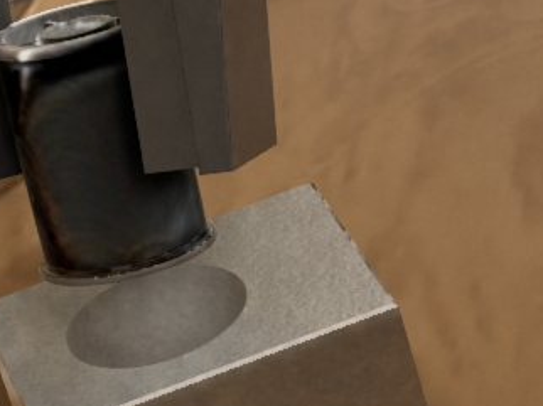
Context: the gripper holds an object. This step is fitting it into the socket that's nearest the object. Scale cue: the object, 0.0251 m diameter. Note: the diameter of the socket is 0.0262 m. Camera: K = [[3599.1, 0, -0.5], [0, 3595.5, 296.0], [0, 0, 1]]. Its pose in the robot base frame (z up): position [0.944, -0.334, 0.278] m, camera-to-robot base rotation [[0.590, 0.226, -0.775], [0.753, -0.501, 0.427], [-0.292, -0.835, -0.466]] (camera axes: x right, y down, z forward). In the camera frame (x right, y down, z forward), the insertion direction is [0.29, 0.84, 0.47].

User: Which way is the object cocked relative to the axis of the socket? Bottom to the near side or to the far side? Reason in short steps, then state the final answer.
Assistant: If it were straight, the object would be seen about 62° from end-on
It's seen about 74° from end-on
Its top leans 74 - 62 = 12° to the far side, so its bottom points to the near side
Answer: Near side
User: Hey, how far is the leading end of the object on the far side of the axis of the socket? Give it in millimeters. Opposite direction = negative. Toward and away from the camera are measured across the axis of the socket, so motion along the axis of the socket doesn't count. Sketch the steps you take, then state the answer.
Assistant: Bottom at (128, 253), socket at (156, 315)
Gap along the axis ≈ 10.8 mm
Pushed straight in, it lands at (150, 318)
Its miss has a component of 1.3 px to the near side
Scale that way ≈ 3.46 px/mm
Offset = 1.3 / 3.46 = 0.4 mm
Answer: -0.4
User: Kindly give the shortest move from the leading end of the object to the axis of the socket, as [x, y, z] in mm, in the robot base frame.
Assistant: [0.2, 1.0, 0.0]
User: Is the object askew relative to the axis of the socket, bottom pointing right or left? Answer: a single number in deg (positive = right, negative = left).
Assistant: -5
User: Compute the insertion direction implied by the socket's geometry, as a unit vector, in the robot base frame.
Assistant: [0.00, 0.00, -1.00]
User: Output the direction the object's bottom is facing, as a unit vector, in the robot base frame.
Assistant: [0.13, -0.17, -0.98]
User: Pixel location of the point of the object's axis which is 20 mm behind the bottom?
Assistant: (96, 116)
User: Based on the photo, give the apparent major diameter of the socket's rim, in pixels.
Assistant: 188
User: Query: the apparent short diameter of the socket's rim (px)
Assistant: 90
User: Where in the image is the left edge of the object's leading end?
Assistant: (40, 275)
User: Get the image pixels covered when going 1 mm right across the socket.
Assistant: 7.2
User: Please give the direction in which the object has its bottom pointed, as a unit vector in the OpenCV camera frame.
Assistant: [0.23, 0.93, 0.28]
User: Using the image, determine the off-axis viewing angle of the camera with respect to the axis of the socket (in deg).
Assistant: 61
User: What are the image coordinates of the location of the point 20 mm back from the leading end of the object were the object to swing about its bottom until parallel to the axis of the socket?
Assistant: (88, 129)
